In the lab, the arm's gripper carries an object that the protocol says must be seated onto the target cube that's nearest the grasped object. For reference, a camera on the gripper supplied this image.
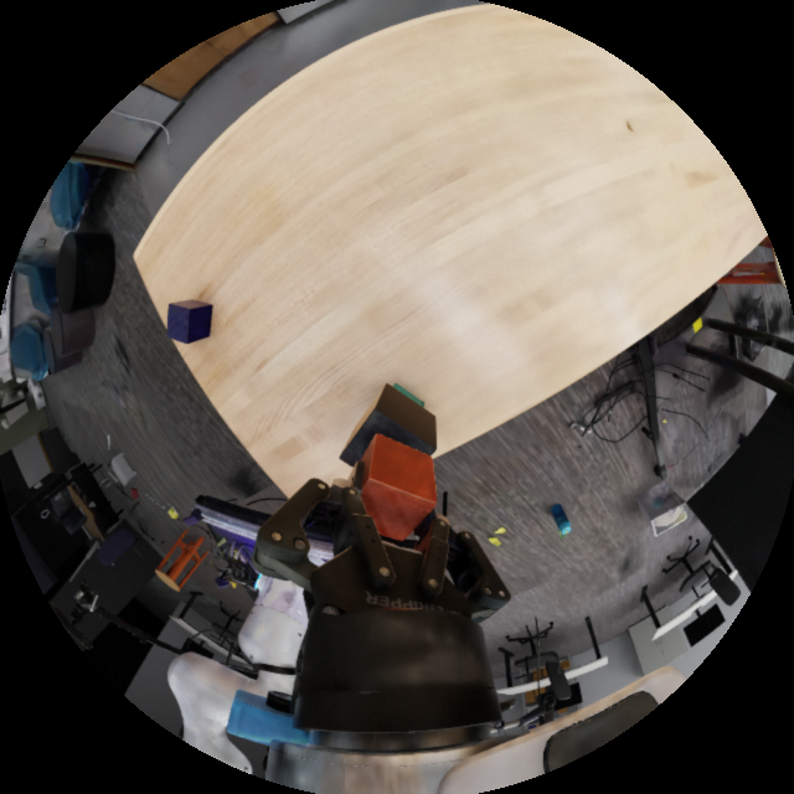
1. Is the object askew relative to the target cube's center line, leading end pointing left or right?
left
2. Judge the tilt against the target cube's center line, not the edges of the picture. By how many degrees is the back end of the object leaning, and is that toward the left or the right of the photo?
6°, toward the right.
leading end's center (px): (391, 466)
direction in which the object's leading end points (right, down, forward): [0.03, -0.43, 0.90]
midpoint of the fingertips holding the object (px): (388, 482)
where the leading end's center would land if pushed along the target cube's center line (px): (395, 449)
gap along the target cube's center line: 25 mm
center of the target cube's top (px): (385, 454)
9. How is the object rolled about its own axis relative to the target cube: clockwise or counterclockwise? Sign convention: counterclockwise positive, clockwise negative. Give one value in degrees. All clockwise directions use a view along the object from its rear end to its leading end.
8
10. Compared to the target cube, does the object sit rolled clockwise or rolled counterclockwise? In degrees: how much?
counterclockwise, 8°
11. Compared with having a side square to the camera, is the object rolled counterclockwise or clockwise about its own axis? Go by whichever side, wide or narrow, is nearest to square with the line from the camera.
clockwise
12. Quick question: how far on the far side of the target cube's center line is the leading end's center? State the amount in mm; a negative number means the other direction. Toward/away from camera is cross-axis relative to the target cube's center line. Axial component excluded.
-8
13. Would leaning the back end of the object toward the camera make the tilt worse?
No
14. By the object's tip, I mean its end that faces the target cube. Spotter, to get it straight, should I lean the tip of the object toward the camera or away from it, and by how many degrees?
Away from the camera, 3°
